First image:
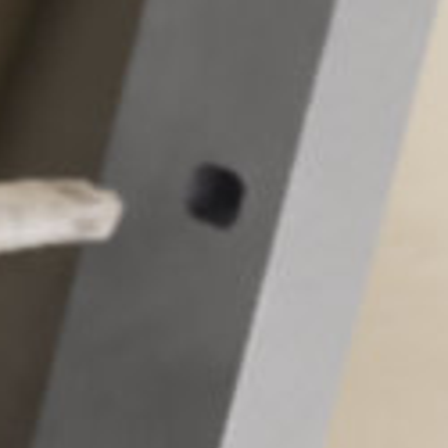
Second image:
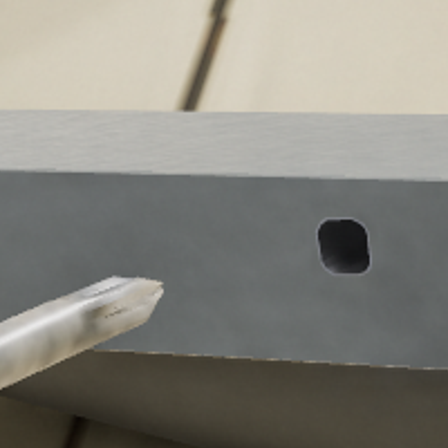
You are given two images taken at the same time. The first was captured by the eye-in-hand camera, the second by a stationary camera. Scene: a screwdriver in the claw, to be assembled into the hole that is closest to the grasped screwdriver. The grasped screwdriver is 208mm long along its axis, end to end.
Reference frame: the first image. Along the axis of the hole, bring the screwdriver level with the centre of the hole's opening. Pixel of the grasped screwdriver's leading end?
(255, 193)

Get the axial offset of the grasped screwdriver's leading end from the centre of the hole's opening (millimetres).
31.7 mm

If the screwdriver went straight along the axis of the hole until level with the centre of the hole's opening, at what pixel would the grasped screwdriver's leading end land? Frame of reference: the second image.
(325, 207)

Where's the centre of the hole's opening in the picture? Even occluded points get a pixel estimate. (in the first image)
(214, 195)

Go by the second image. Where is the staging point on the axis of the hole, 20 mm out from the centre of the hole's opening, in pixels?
(242, 297)

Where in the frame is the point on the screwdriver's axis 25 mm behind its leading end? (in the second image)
(7, 354)

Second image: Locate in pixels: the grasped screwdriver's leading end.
(158, 287)

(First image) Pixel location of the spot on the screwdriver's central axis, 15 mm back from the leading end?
(41, 217)

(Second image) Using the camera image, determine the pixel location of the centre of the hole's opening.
(344, 246)

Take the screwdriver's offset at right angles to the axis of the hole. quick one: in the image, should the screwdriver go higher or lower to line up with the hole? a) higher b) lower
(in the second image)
b

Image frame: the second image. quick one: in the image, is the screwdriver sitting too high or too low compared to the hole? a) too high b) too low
a

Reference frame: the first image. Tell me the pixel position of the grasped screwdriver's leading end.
(116, 207)

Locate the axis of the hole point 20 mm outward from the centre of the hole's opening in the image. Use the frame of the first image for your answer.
(128, 204)

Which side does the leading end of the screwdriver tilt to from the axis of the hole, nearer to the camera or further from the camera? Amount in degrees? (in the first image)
Further, 1°

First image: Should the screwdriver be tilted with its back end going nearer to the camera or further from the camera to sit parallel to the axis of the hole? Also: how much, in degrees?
Further, 1°
